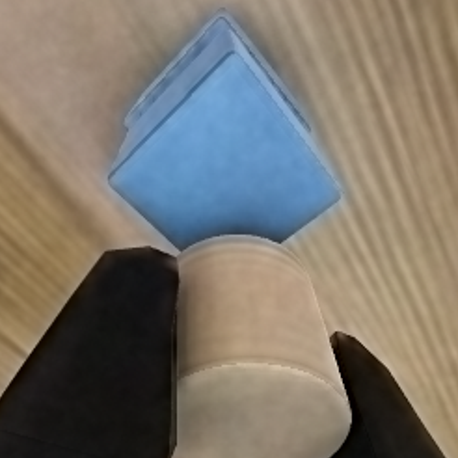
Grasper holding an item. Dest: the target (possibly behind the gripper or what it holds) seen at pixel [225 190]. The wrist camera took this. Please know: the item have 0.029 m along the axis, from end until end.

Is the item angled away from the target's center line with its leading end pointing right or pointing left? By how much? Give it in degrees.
1 degree left
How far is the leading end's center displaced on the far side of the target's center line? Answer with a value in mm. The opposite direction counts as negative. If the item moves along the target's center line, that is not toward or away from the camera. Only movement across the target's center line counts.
+20
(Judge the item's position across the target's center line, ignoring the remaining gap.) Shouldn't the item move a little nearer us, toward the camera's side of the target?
Yes
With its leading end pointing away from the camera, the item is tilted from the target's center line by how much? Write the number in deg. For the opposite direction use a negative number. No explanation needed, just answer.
-3
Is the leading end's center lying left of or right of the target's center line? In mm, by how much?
0 mm
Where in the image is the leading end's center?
[232, 299]
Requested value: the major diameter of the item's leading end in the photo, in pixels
156
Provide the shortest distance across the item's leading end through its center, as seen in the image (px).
120
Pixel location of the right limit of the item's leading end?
[310, 294]
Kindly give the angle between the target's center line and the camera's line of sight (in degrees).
22
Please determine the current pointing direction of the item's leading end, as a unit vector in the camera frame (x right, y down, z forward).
[0.01, -0.66, 0.76]
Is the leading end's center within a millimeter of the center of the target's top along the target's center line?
no
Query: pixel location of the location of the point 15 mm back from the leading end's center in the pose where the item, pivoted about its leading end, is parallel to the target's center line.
[236, 355]
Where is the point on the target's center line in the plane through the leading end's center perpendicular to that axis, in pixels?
[225, 200]
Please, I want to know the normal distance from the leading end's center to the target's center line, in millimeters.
20
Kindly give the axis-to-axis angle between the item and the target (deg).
3
